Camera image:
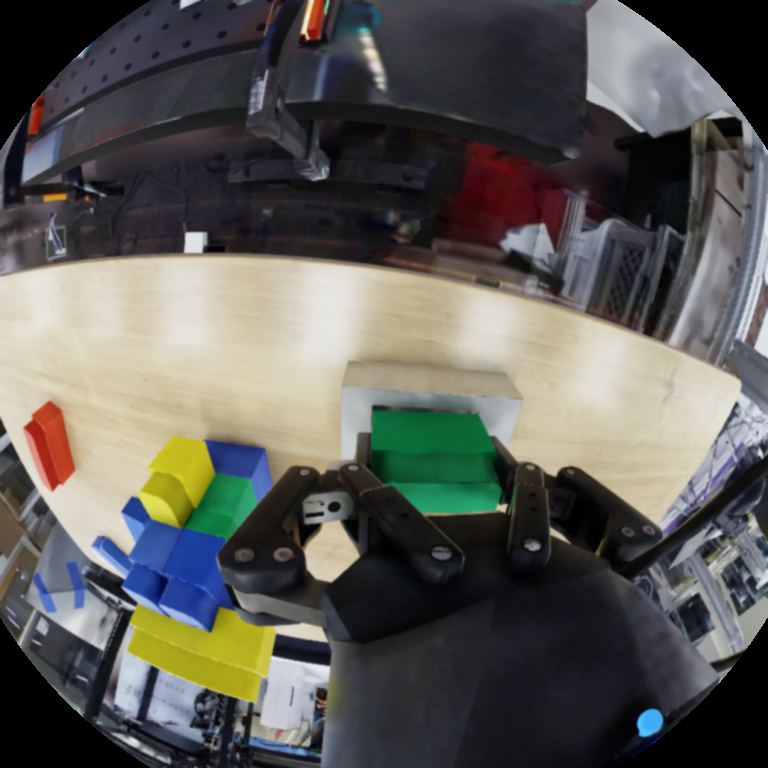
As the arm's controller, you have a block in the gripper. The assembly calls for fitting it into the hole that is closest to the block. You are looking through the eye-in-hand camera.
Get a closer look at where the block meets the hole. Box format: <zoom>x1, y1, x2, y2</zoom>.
<zoom>340, 380, 520, 560</zoom>
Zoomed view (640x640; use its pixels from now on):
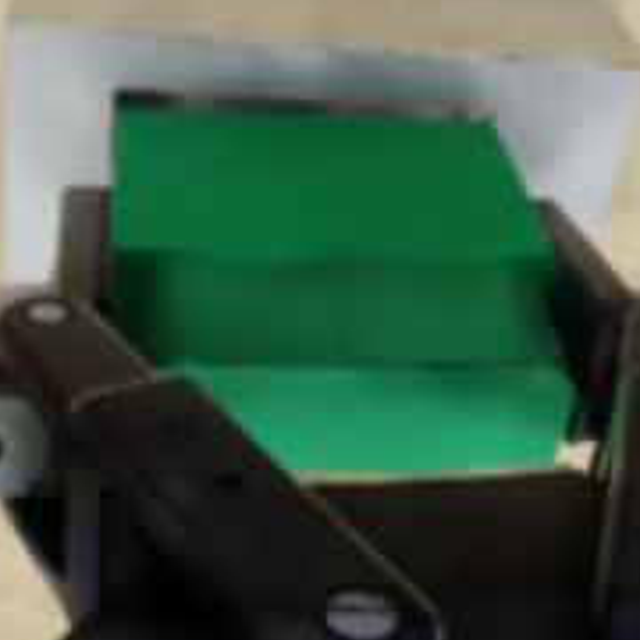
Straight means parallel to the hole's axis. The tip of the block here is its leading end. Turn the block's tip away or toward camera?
toward
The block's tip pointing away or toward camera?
away
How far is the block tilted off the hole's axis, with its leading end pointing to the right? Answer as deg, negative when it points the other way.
-1
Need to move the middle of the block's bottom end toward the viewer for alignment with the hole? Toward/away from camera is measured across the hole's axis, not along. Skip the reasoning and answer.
no
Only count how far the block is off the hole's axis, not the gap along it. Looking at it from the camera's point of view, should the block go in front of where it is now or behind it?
behind
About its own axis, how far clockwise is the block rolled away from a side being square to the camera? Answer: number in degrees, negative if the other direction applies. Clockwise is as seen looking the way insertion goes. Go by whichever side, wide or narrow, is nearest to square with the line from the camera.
15
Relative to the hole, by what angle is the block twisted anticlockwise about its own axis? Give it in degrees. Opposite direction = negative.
1
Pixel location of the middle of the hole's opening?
x=298, y=182
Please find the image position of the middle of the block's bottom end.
x=301, y=193
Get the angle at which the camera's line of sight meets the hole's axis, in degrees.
37°
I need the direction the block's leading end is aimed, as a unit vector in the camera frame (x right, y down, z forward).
[0.01, -0.42, 0.91]
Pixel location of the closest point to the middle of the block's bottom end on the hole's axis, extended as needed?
x=301, y=202
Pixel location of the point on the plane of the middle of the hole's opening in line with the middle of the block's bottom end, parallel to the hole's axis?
x=298, y=174
